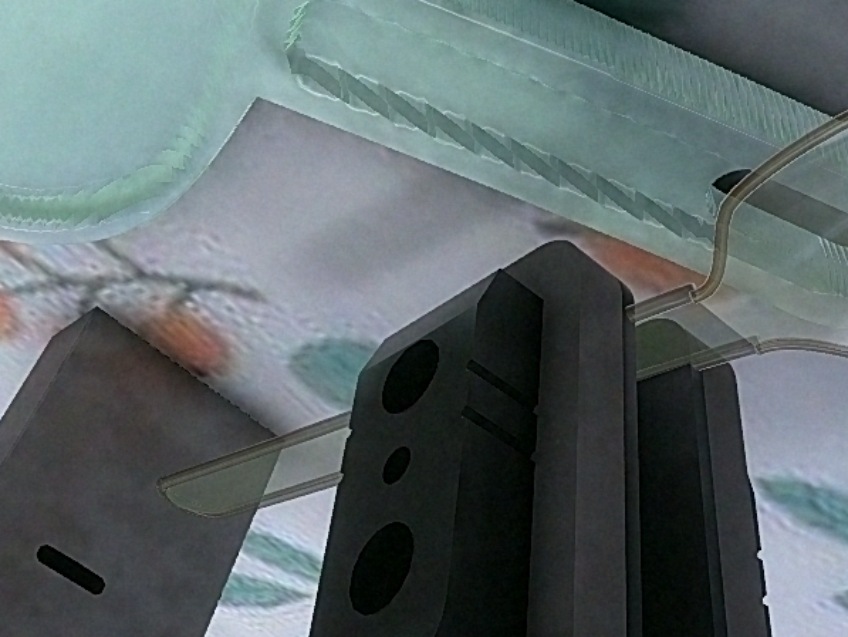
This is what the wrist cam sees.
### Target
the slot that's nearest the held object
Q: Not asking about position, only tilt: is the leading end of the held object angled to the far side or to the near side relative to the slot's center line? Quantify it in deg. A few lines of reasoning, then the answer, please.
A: Leading end at (177, 503)
50 mm back along its center line: (427, 414)
If it were straight, that would be at (426, 406)
The difference has a component of 1.8 px to the near side
At about 7.0 px/mm, that's 1.8 / 7.0 = 0.3 mm
Its rear end leans asin(0.3 / 50) = 0° that way
Answer: 0 degrees
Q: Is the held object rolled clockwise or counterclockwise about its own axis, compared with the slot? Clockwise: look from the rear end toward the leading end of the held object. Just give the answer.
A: counterclockwise
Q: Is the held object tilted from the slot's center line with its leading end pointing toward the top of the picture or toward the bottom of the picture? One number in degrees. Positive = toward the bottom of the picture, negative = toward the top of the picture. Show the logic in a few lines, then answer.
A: Leading end at (177, 503)
50 mm back along its center line: (427, 414)
If it were straight, that would be at (426, 406)
The difference has a component of 7.7 px toward the bottom of the picture
At about 9.97 px/mm, that's 7.7 / 9.97 = 0.8 mm
Its rear end leans asin(0.8 / 50) = 1° that way, so its leading end points toward the top of the picture
Answer: -1
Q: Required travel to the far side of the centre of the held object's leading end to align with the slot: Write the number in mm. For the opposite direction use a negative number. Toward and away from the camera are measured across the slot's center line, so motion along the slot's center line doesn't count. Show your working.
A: Leading end at (177, 503), slot at (71, 569)
Gap along the axis ≈ 30.3 mm
Pushed straight in, it lands at (74, 543)
Its miss has a component of 10.1 px to the far side
Scale that way ≈ 6.43 px/mm
Offset = 10.1 / 6.43 = 1.6 mm
Answer: -1.6
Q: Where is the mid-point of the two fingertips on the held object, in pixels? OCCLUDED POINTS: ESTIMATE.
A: (563, 403)
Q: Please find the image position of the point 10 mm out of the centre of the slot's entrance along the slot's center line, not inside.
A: (102, 558)
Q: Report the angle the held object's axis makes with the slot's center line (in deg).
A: 1 degree
